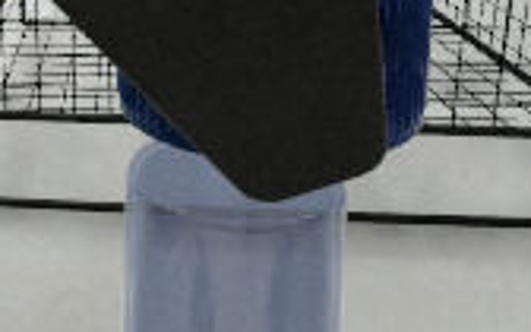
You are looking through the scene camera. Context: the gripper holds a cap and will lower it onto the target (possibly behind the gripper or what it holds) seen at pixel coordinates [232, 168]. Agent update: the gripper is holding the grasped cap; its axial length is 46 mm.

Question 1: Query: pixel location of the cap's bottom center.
[262, 103]
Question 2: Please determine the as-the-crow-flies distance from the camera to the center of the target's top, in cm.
8.2 cm
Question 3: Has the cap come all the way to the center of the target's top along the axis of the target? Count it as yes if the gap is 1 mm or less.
No
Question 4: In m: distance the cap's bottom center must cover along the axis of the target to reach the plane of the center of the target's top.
0.0058 m
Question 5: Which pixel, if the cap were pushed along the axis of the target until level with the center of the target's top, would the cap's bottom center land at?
[259, 157]
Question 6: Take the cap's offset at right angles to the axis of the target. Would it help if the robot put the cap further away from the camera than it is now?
No
